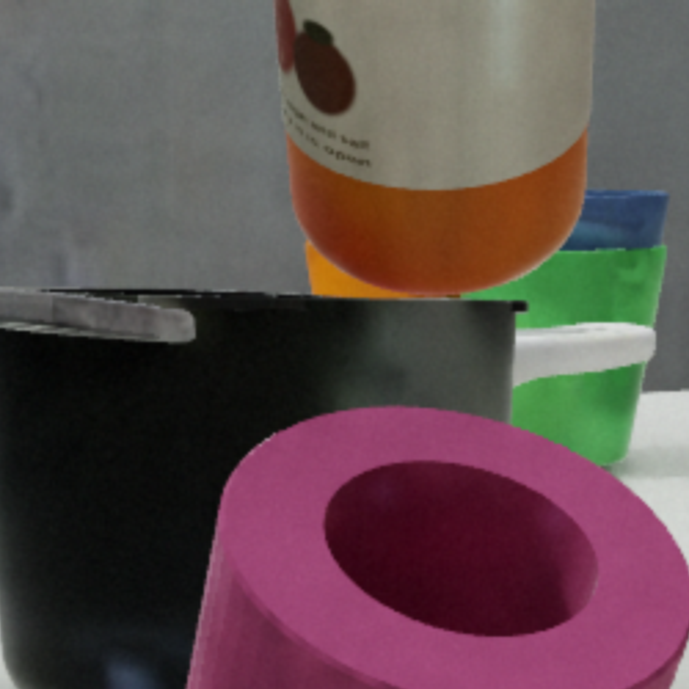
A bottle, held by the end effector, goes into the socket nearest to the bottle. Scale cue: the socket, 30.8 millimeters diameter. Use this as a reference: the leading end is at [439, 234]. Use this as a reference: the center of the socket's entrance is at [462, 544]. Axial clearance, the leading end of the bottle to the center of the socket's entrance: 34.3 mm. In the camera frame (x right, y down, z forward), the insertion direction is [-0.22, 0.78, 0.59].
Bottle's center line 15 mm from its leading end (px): [436, 102]
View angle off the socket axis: 54 degrees
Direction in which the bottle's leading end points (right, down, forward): [0.01, 0.73, 0.69]
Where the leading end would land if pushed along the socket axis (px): [374, 504]

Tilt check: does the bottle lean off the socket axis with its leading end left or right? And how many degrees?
12 degrees right

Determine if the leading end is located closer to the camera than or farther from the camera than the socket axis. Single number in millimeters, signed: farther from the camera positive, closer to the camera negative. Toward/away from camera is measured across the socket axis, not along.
3.0

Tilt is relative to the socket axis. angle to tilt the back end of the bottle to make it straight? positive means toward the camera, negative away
-8°
